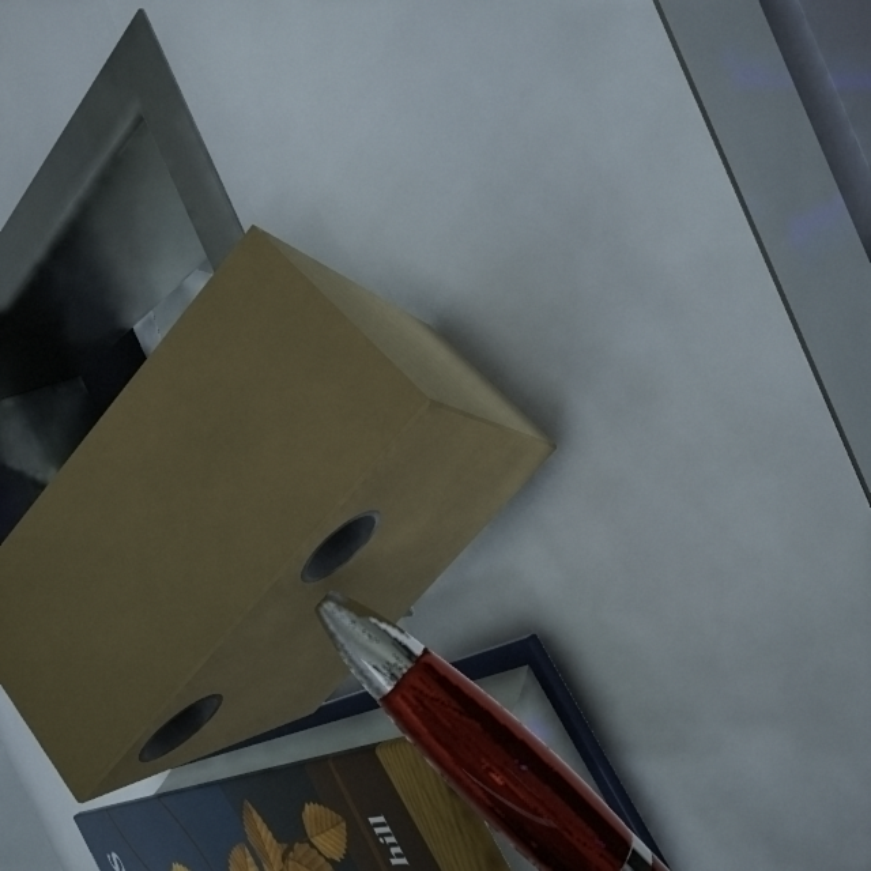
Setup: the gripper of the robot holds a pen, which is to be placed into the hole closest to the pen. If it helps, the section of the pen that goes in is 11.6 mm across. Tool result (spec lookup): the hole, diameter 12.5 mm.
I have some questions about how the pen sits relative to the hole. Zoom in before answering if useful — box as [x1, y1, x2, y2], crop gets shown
[90, 441, 520, 871]
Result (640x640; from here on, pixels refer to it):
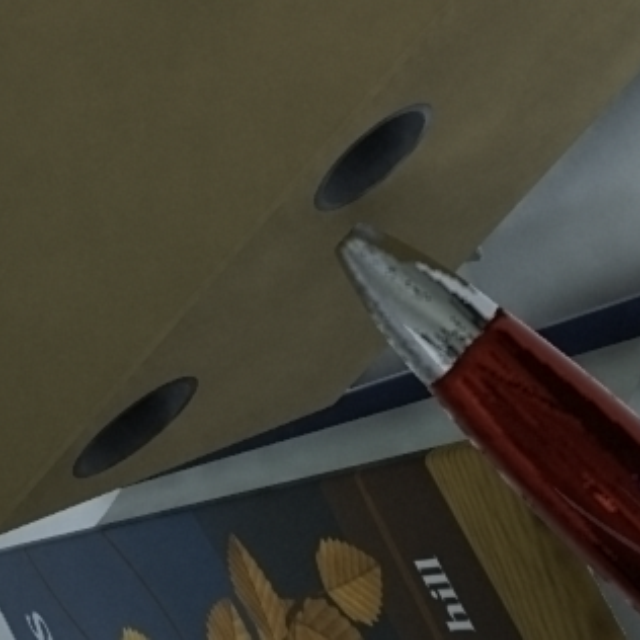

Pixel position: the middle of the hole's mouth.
(374, 157)

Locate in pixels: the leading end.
(346, 235)

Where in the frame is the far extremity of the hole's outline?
(386, 173)

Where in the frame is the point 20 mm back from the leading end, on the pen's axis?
(501, 382)

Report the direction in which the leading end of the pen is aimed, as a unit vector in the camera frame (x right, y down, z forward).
[-0.73, -0.68, 0.05]

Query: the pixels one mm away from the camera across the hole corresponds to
3.3

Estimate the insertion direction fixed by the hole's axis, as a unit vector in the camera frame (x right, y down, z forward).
[-0.66, -0.67, 0.34]

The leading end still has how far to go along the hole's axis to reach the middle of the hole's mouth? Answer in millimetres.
3.7 mm

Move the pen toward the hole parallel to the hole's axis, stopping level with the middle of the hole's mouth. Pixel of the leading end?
(321, 207)

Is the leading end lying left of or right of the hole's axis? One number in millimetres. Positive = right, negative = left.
-6.8

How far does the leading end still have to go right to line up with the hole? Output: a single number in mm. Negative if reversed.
6.8

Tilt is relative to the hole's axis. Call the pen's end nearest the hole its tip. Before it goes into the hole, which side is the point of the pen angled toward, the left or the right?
It's angled toward the left.

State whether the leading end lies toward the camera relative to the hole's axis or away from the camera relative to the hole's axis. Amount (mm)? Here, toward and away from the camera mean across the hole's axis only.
0.7 mm away

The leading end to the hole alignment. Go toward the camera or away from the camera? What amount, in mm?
0.7 mm toward

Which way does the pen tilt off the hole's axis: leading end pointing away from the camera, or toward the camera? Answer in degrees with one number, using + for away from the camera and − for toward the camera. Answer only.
-16.0

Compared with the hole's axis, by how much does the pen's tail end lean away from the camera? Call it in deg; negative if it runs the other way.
16.0
